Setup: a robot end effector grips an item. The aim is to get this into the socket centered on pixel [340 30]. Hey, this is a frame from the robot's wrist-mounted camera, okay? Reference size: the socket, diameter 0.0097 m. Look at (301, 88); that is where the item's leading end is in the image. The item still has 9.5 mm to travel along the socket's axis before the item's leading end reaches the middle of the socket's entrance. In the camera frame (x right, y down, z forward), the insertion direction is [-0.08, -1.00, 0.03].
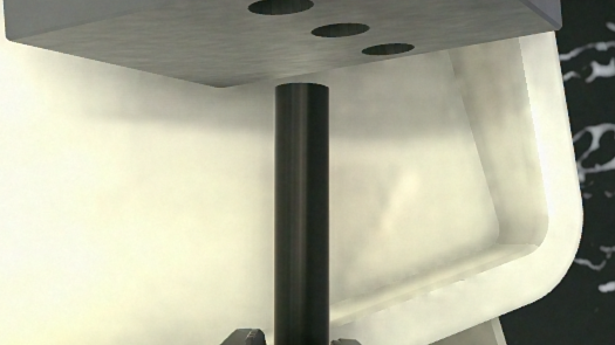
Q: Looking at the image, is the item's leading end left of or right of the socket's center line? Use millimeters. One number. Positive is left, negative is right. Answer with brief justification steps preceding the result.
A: Leading end at (301, 88), socket at (340, 30)
Gap along the axis ≈ 9.5 mm
Pushed straight in, it lands at (297, 31)
Its miss has a component of 43.0 px left
Scale that way ≈ 6.11 px/mm
Offset = 43.0 / 6.11 = 7.0 mm
Final answer: +7.0

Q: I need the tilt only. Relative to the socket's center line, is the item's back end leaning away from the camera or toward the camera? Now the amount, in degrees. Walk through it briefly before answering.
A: If it were straight, the item would be seen about 80° from end-on
It's seen about 78° from end-on
Its back end leans 80 - 78 = 2° toward the camera, so its leading end points away from the camera
Final answer: 2° toward

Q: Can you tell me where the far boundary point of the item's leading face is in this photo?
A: (302, 94)

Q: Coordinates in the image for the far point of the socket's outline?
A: (340, 37)

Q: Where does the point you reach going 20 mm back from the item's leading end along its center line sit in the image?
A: (301, 211)

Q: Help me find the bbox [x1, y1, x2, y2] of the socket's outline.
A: [311, 23, 369, 37]

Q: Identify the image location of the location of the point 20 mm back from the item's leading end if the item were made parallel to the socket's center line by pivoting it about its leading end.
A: (310, 211)

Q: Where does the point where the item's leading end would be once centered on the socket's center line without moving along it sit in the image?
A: (344, 87)
